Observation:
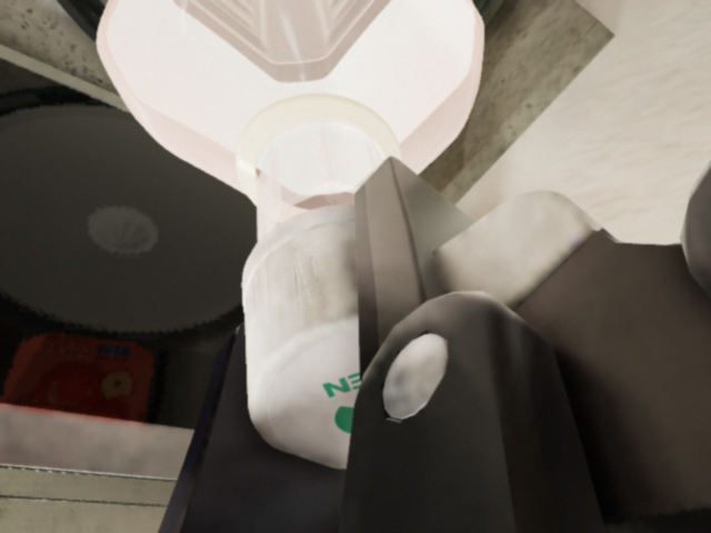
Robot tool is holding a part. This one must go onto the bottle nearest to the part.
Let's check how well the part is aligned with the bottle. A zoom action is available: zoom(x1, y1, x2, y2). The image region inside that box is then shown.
zoom(190, 120, 530, 460)
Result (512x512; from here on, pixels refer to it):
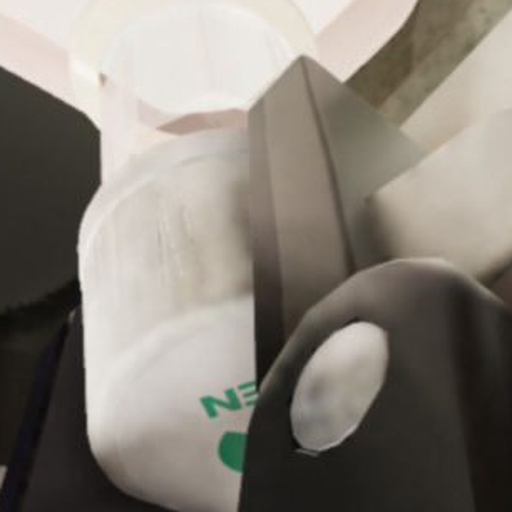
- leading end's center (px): [229, 252]
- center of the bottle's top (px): [217, 183]
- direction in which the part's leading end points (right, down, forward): [-0.16, -0.60, 0.78]
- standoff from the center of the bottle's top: 8.7 mm
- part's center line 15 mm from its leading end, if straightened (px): [249, 374]
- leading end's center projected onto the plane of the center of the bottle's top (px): [219, 194]
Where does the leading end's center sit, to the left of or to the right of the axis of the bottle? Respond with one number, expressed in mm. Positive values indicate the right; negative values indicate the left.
0.0
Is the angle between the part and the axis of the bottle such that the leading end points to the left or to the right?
left
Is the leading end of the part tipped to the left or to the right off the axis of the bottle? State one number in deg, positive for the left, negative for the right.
1.7
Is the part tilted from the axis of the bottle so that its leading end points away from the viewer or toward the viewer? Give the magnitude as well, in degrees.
away, 9.1°
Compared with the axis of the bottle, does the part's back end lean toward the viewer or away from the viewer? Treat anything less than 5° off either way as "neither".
toward
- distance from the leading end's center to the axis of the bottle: 1.7 mm
